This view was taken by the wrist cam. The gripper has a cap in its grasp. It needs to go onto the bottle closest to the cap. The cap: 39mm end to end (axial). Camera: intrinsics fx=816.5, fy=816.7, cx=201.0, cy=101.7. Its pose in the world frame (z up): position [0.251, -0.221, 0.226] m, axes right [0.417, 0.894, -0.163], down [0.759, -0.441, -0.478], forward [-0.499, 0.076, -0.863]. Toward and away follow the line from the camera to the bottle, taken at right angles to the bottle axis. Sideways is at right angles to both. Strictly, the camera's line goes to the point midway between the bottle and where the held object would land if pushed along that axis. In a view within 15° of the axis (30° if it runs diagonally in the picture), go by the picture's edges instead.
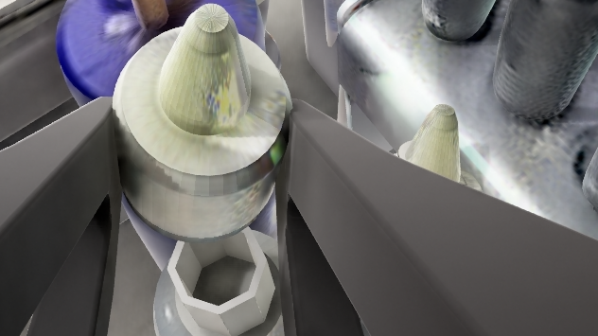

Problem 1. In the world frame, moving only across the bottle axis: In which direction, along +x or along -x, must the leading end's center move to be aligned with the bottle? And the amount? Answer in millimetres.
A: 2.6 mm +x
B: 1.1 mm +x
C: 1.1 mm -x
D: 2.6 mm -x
B
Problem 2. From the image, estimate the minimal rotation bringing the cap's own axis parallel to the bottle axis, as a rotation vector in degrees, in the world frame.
[10, -5, 0]
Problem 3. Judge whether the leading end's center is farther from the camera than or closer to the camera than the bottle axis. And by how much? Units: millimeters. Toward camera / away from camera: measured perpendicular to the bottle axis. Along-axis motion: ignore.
1.2 mm farther
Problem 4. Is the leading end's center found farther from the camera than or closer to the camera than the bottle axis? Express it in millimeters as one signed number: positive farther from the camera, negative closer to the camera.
+1.2
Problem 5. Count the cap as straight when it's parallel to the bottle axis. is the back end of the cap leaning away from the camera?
no
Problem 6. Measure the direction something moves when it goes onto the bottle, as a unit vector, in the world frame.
[0.00, 0.00, -1.00]
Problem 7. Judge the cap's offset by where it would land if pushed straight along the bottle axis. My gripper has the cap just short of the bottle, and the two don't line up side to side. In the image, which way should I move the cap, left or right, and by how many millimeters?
Left, 3.3 mm
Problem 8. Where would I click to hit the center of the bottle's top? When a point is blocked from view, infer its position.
[216, 264]
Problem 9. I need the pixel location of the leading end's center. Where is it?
[195, 168]
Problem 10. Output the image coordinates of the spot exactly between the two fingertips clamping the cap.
[200, 138]
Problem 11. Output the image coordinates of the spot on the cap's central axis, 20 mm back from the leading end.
[199, 102]
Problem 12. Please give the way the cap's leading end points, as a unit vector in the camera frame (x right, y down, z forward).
[-0.03, 0.47, 0.88]
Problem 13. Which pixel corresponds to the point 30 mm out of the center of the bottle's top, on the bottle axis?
[186, 202]
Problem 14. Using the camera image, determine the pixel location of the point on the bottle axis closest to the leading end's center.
[177, 184]
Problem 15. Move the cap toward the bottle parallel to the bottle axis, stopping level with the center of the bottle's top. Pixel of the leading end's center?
[229, 250]
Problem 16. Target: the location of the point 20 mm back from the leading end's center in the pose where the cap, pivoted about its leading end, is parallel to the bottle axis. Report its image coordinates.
[168, 101]
